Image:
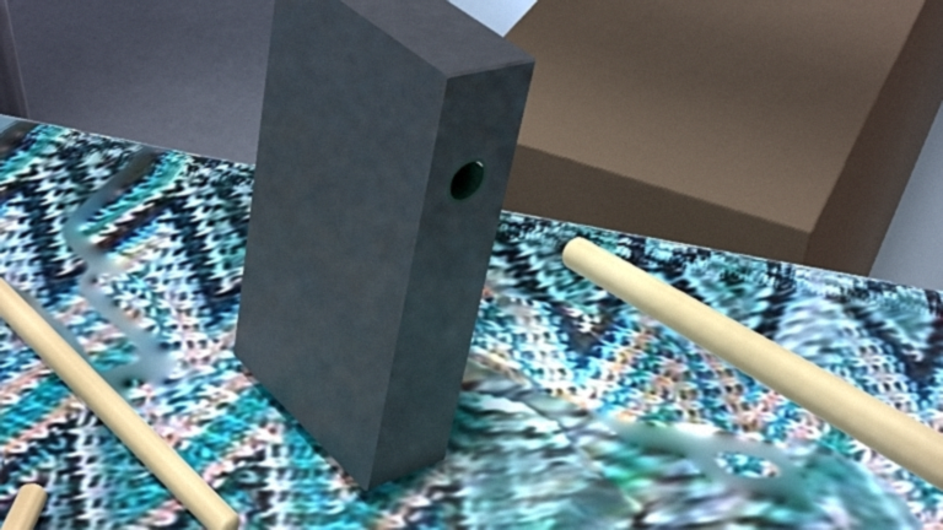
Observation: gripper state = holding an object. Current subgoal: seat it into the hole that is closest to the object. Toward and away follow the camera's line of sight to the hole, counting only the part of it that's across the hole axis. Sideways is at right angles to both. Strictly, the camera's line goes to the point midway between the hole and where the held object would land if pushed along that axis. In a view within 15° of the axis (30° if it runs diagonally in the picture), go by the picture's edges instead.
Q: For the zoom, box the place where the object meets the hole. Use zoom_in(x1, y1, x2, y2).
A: zoom_in(420, 100, 730, 410)
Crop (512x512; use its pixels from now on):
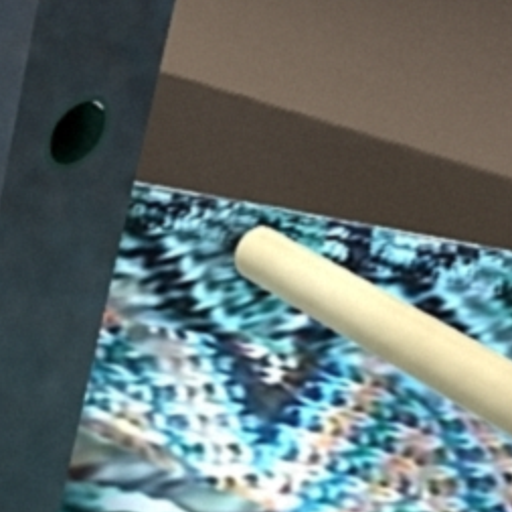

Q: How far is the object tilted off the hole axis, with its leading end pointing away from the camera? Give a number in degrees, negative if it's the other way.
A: 11

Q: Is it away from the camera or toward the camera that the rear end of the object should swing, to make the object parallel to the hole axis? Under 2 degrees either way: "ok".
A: away

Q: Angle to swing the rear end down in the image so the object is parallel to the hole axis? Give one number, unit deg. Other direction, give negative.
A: 5

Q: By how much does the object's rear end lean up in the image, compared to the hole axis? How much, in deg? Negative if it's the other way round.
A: 5

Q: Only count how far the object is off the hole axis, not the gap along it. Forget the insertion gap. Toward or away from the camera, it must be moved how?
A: Away from the camera

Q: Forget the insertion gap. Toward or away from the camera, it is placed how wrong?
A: Too much toward the camera

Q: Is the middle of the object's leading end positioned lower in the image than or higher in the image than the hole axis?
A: higher

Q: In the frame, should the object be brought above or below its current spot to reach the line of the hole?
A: Below

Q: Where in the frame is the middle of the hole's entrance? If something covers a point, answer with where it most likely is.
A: (77, 132)

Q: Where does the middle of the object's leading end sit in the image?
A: (250, 248)

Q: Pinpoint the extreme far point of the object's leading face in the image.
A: (265, 259)

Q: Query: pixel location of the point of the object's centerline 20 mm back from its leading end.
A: (373, 319)

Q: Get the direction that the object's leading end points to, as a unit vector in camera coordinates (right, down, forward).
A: [-0.58, -0.37, 0.72]

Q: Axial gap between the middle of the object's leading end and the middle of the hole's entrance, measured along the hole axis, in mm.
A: 29.7 mm

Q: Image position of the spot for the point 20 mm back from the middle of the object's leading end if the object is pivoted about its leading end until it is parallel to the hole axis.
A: (379, 346)

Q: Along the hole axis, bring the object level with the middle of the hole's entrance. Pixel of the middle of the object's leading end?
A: (79, 118)
